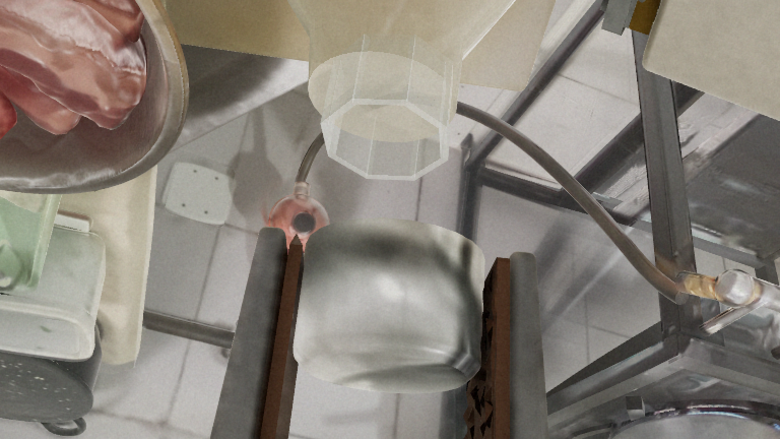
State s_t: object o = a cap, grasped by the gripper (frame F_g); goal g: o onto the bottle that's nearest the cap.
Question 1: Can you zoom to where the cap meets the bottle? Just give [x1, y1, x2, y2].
[180, 19, 600, 439]
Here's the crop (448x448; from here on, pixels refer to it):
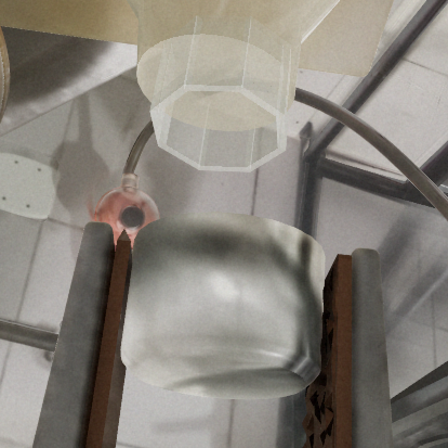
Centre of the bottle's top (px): [219, 131]
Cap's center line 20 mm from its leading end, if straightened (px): [215, 371]
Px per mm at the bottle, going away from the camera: 3.7
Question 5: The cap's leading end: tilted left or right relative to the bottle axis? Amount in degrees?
Left, 1°
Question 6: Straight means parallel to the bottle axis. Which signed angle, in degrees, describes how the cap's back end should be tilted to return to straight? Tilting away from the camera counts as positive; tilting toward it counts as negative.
-9°
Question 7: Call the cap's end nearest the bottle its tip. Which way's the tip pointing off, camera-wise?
Toward the camera.
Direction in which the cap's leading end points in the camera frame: [0.09, -0.90, 0.42]
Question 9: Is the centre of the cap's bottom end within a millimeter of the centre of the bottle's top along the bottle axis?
No
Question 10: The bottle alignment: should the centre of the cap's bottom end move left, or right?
Left
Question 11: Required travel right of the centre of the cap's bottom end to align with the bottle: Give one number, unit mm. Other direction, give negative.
-4.0
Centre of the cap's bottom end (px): [229, 252]
